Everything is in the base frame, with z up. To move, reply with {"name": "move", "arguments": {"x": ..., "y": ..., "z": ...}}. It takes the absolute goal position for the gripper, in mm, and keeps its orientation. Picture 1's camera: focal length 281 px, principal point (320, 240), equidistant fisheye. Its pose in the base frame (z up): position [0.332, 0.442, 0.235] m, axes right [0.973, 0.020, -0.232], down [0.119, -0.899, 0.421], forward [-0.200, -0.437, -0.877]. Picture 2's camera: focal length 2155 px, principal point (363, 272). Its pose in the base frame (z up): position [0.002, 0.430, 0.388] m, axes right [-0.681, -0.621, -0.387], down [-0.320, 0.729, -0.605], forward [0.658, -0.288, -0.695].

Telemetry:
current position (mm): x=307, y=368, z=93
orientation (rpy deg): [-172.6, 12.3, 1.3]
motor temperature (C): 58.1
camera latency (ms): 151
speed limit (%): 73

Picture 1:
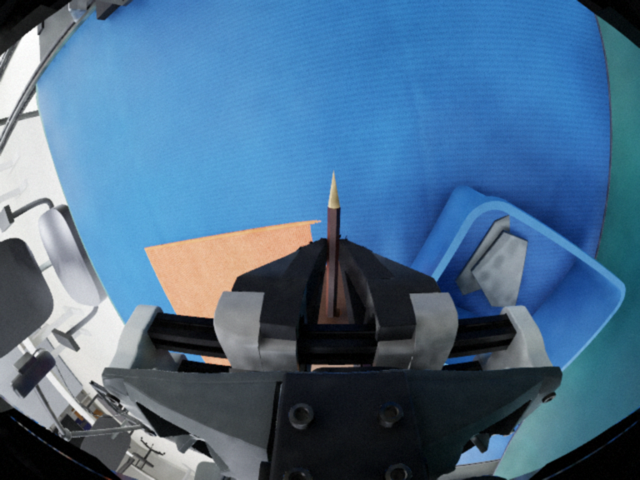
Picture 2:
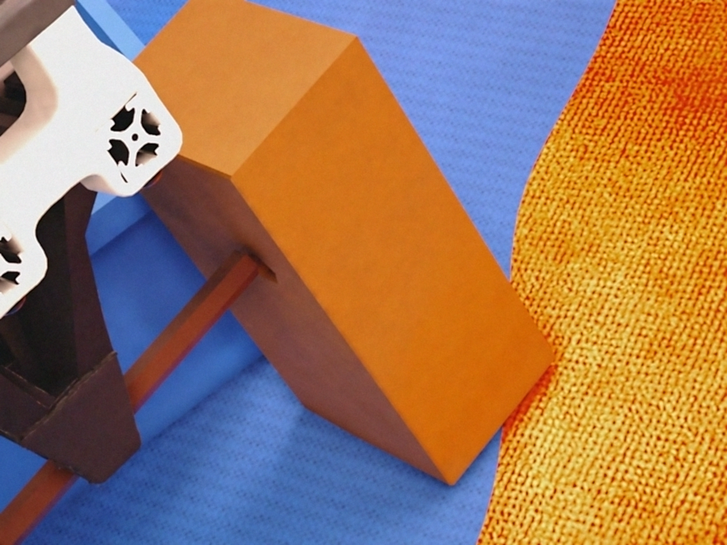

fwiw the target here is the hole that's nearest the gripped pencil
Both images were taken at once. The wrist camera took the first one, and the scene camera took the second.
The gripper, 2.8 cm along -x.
{"name": "move", "arguments": {"x": 279, "y": 368, "z": 93}}
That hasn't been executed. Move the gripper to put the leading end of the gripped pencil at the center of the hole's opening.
{"name": "move", "arguments": {"x": 309, "y": 366, "z": 87}}
